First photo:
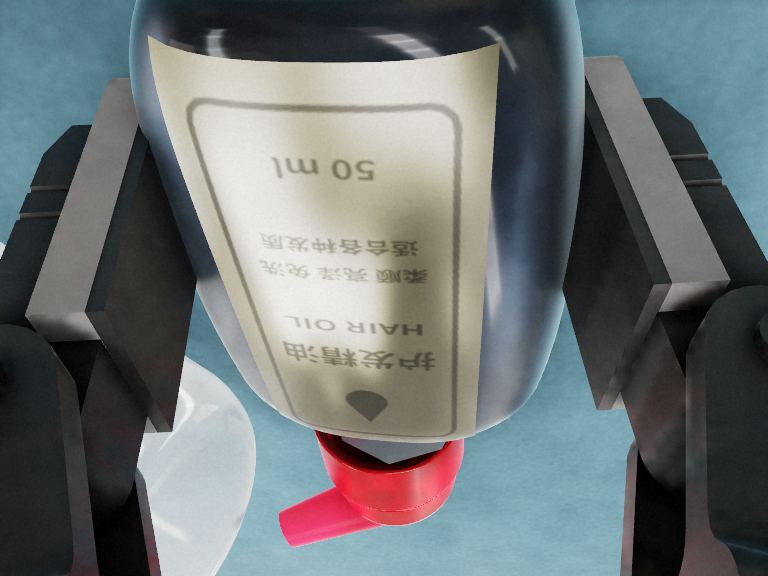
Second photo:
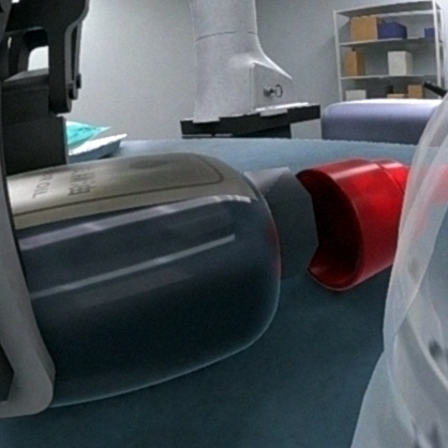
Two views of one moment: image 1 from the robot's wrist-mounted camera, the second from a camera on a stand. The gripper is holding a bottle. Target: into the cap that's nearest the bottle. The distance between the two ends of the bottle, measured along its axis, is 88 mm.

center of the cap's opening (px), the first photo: [387, 404]
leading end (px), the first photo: [397, 400]
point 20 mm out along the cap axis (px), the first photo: [377, 343]
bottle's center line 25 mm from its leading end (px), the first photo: [388, 326]
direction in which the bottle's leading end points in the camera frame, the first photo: [0.07, 0.62, 0.78]
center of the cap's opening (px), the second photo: [318, 231]
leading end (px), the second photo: [284, 220]
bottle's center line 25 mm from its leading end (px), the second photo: [181, 242]
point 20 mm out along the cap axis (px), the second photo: [246, 257]
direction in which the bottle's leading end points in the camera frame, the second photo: [0.81, -0.16, 0.56]
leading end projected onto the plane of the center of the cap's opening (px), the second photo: [310, 212]
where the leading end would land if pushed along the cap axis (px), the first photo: [400, 422]

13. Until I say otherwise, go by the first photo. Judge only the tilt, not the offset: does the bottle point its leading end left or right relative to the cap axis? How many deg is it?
0.2° left

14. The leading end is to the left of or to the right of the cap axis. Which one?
right

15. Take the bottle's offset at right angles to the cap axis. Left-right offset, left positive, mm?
-2.1 mm

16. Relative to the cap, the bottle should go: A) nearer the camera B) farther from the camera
B

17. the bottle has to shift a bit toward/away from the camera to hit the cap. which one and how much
away, 4.6 mm

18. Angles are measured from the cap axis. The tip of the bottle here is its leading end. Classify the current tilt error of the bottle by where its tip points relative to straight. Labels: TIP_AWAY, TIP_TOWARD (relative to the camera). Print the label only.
TIP_AWAY

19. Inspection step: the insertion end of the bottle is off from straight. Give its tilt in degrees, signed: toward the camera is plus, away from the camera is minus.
-5.2°

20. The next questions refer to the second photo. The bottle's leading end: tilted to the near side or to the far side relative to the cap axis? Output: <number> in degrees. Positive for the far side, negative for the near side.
1.5

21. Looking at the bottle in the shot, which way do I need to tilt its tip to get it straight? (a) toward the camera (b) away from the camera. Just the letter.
a
